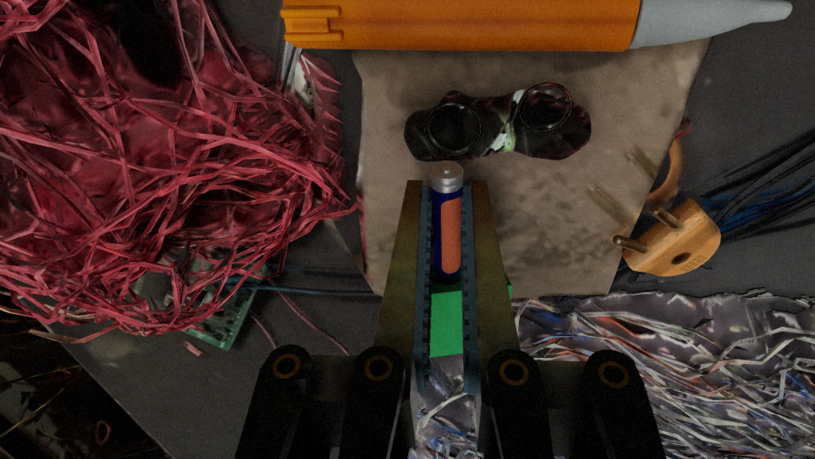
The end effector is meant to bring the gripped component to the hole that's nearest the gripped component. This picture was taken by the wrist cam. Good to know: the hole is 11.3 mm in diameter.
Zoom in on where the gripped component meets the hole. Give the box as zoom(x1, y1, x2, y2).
zoom(350, 160, 510, 320)
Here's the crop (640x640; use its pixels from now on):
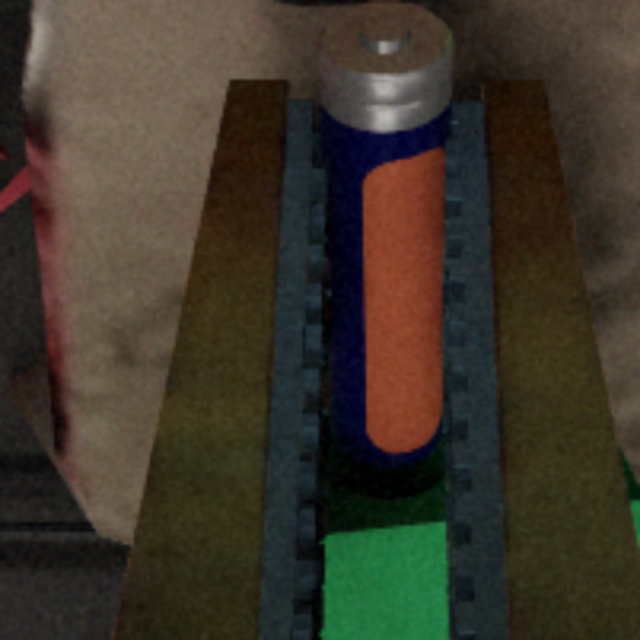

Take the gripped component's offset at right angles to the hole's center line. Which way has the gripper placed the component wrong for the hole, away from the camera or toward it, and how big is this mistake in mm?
Away from the camera, 2 mm.

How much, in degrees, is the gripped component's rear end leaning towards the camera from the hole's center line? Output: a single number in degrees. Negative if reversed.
9

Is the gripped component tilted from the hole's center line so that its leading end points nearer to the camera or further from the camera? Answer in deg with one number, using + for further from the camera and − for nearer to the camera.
9

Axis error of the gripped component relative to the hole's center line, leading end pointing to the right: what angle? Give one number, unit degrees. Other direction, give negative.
1

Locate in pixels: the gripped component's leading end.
[387, 429]

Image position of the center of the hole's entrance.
[386, 458]

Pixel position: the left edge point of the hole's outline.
[322, 456]

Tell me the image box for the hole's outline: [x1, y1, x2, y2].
[323, 419, 449, 499]

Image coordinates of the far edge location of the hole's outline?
[387, 419]

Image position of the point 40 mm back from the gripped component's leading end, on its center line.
[384, 74]

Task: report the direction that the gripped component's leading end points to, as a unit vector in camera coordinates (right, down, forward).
[0.06, 0.73, 0.68]

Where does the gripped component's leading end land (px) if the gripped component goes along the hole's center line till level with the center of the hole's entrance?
[387, 444]

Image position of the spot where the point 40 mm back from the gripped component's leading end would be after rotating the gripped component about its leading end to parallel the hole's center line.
[397, 29]
